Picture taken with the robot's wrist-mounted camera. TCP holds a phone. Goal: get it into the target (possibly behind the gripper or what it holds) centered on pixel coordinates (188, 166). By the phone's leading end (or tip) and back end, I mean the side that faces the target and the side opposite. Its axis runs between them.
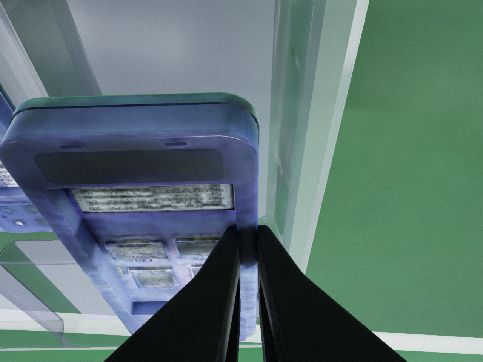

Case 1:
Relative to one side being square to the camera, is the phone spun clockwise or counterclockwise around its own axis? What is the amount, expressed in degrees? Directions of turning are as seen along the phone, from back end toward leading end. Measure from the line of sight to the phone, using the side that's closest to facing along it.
Counterclockwise, 10°

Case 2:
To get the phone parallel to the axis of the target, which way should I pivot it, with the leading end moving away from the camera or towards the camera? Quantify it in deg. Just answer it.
0°

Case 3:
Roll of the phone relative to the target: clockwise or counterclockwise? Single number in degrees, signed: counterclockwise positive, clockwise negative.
0

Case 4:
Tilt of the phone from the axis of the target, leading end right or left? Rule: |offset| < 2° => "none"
none

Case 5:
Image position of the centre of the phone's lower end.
(183, 241)

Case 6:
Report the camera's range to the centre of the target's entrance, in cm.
15.9 cm

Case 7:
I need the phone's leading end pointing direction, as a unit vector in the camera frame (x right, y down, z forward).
[-0.02, -0.78, 0.62]

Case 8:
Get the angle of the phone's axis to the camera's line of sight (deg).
60°

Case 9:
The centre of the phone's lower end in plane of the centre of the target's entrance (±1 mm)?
No

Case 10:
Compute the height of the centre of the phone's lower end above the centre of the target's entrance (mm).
34 mm

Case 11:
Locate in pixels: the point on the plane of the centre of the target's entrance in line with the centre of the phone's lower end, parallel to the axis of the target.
(190, 164)

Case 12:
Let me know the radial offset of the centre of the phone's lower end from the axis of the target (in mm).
1 mm

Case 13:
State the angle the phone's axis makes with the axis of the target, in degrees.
1°
